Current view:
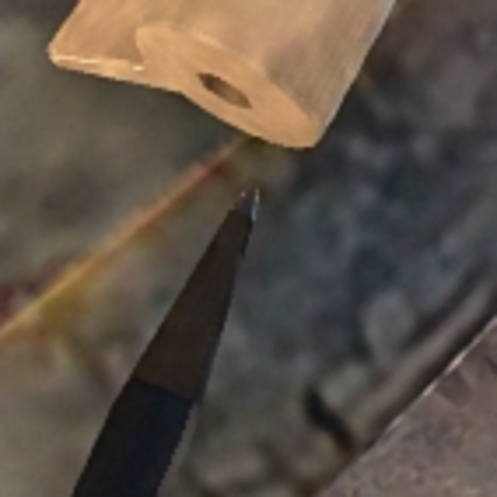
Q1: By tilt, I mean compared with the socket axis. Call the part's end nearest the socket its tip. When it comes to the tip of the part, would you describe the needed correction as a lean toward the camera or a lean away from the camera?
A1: Toward
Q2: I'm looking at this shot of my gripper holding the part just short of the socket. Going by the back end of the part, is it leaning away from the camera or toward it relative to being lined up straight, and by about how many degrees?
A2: Toward the camera, 5°
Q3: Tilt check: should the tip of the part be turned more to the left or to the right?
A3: right
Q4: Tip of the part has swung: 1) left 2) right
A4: 1
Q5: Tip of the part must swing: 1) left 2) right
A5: 2
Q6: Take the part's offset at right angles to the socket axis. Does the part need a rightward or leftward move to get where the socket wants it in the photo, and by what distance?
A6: Leftward, 6.9 mm
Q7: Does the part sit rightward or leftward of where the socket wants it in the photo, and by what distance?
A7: Rightward, 6.9 mm
